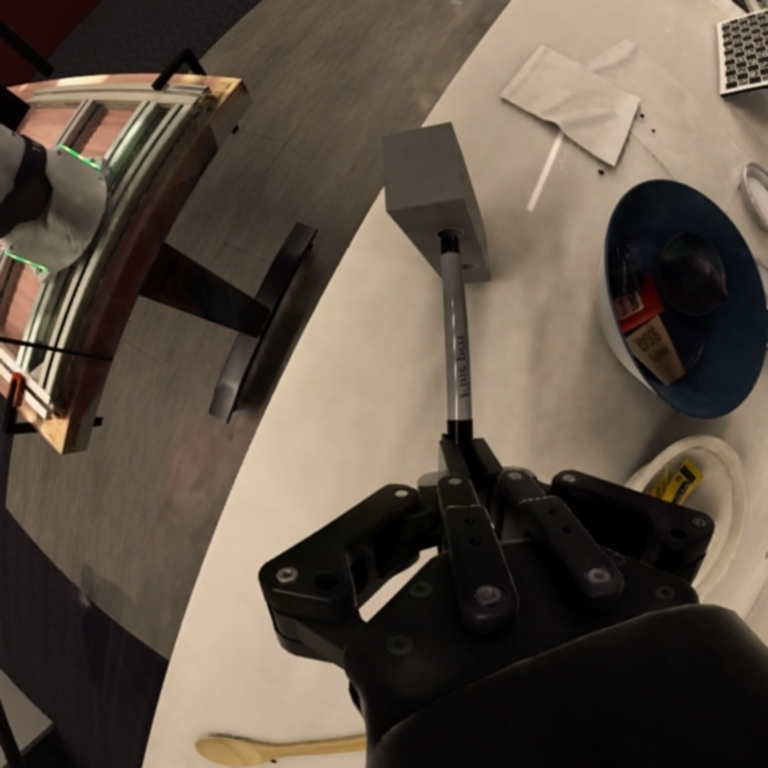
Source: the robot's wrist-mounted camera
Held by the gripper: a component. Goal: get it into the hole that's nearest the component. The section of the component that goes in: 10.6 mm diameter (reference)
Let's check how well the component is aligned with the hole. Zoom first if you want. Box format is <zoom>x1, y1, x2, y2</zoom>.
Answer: <zoom>390, 180, 510, 300</zoom>
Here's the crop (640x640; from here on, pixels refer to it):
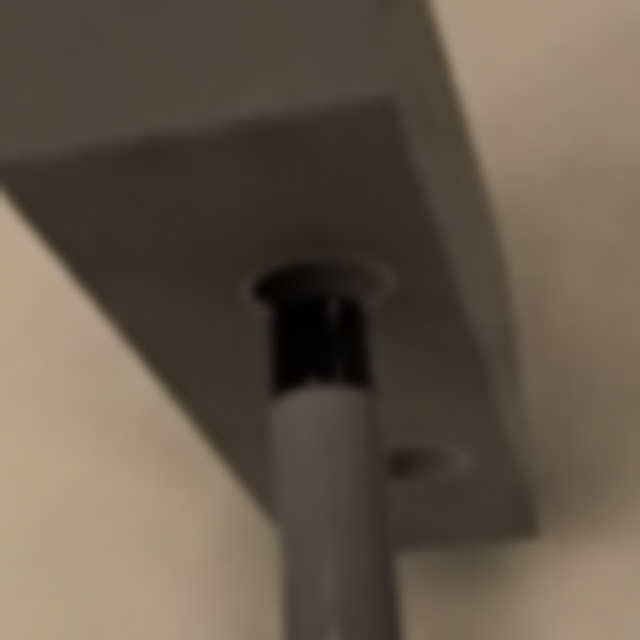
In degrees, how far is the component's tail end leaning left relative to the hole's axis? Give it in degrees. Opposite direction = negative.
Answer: 0.7
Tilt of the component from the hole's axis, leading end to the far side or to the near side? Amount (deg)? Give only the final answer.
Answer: Far side, 0.3°
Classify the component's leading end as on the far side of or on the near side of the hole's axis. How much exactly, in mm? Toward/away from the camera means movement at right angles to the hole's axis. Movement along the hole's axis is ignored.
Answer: Near side, 2.3 mm
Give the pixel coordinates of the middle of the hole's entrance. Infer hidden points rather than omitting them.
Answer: (318, 287)
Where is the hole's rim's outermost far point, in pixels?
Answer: (321, 313)
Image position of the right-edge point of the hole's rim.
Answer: (387, 282)
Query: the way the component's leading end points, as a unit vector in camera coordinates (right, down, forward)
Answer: [-0.03, -1.00, 0.03]
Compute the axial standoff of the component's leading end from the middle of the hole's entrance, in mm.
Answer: 3.2 mm
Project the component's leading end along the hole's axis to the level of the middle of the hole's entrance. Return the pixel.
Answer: (314, 277)
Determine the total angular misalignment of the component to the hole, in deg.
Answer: 0.8°
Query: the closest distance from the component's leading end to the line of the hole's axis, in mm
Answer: 2.3 mm
